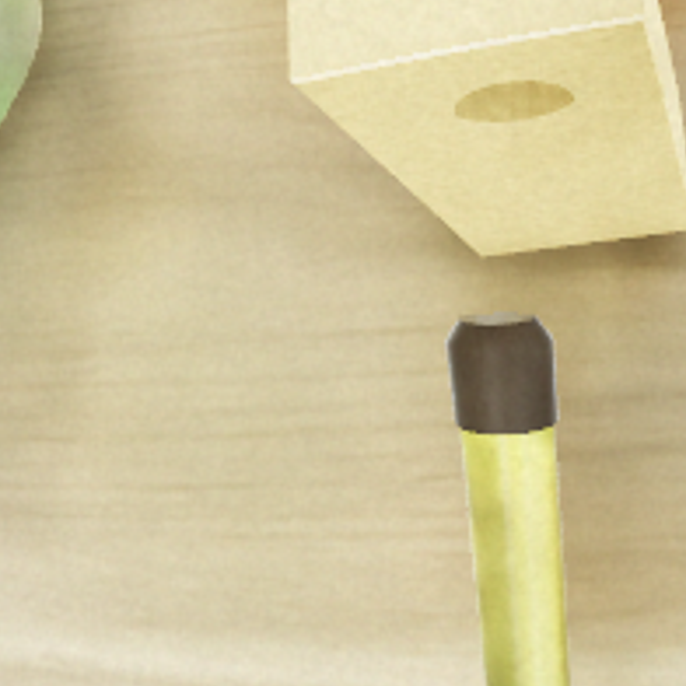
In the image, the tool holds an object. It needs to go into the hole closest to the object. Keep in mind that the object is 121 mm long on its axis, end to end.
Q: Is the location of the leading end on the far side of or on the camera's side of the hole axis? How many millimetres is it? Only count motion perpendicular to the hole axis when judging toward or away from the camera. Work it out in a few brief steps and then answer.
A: Leading end at (496, 318), hole at (512, 102)
Gap along the axis ≈ 27.6 mm
Pushed straight in, it lands at (480, 113)
Its miss has a component of 8.0 px away from the camera
Scale that way ≈ 3.0 px/mm
Offset = 8.0 / 3.0 = 2.7 mm
Answer: 2.7 mm to the far side

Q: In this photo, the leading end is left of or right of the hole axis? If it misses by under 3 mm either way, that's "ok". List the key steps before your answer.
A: Leading end at (496, 318), hole at (512, 102)
Gap along the axis ≈ 27.6 mm
Pushed straight in, it lands at (480, 113)
Its miss has a component of 32.7 px left
Scale that way ≈ 7.69 px/mm
Offset = 32.7 / 7.69 = 4.3 mm
Answer: left

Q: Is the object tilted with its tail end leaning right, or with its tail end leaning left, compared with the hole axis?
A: left

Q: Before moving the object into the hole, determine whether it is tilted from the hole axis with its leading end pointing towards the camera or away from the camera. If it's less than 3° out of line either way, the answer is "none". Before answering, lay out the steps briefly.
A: If it were straight, the object would be seen about 78° from end-on
It's seen about 101° from end-on
Its tail end leans 101 - 78 = 23° away from the camera, so its leading end points towards the camera
Answer: towards

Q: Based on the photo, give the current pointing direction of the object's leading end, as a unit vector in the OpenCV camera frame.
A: [-0.05, -0.98, -0.21]
